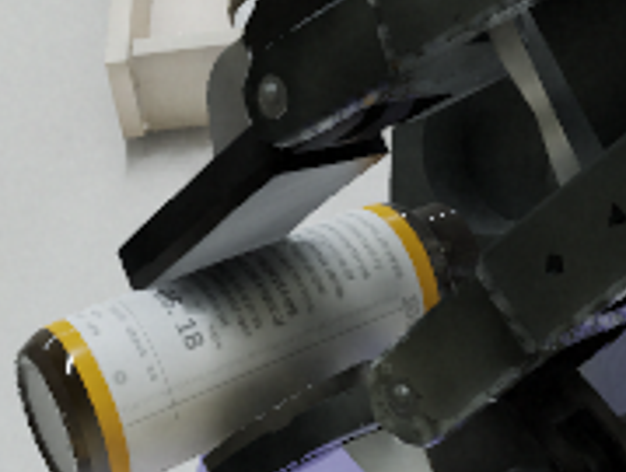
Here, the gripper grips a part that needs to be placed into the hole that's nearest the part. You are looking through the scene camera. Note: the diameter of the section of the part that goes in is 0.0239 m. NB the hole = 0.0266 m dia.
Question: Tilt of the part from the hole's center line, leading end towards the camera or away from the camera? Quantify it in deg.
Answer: 16° towards
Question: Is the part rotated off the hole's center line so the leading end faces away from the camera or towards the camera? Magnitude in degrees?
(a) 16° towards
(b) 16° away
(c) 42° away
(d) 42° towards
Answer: a
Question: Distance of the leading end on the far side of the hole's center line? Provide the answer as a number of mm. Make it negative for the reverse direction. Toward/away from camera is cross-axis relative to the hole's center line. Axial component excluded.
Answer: +2.2
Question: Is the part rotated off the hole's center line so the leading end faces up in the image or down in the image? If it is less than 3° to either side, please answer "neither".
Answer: up
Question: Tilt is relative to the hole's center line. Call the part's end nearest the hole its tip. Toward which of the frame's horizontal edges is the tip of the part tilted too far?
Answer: Toward the top edge
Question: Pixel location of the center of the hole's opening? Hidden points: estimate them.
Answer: [483, 153]
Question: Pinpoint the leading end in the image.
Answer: [449, 259]
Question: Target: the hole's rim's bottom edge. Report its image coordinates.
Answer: [501, 234]
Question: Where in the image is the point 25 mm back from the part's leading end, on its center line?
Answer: [317, 311]
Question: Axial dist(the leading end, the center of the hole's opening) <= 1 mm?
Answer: no
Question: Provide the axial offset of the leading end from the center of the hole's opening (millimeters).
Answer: 11.2
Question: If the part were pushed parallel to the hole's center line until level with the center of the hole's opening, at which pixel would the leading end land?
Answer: [493, 246]
